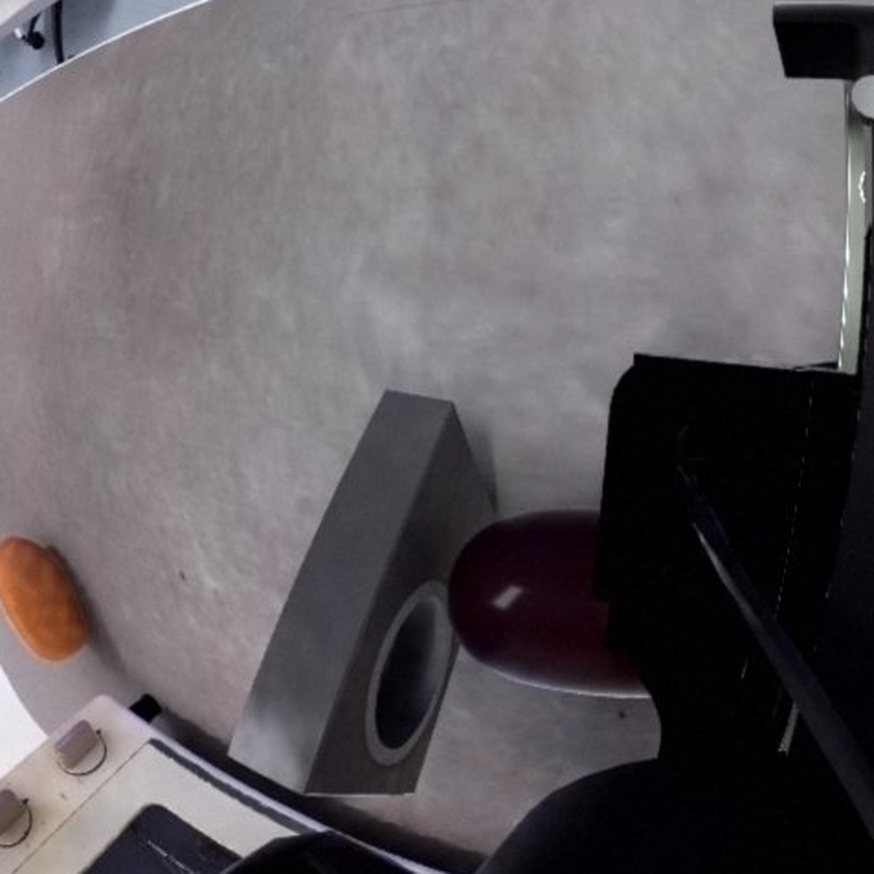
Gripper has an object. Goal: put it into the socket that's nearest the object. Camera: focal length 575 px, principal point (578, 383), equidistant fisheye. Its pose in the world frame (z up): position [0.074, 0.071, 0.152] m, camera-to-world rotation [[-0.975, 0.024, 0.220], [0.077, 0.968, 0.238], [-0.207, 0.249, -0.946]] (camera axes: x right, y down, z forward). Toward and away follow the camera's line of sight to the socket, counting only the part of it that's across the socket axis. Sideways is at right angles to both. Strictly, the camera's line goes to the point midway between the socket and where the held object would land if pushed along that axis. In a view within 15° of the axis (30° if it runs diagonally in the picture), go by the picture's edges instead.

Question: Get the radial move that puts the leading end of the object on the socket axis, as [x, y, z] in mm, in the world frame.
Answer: [3.3, 18.4, 14.6]
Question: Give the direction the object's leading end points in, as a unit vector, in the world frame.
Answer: [0.99, -0.12, 0.06]
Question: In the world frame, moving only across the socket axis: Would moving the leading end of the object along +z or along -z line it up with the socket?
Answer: +z
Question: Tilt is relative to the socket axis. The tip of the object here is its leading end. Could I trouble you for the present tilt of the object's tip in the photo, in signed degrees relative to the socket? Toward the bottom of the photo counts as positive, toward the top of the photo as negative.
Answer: +5°
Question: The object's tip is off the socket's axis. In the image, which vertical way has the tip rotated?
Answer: Down
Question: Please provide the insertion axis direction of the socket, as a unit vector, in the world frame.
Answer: [0.98, -0.18, 0.00]
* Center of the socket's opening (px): (414, 674)
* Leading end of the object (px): (452, 585)
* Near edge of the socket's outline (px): (381, 671)
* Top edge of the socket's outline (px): (435, 597)
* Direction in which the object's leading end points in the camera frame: [-0.99, -0.08, 0.14]
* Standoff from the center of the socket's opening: 4.1 mm
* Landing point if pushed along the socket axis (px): (436, 581)
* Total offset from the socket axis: 23.7 mm
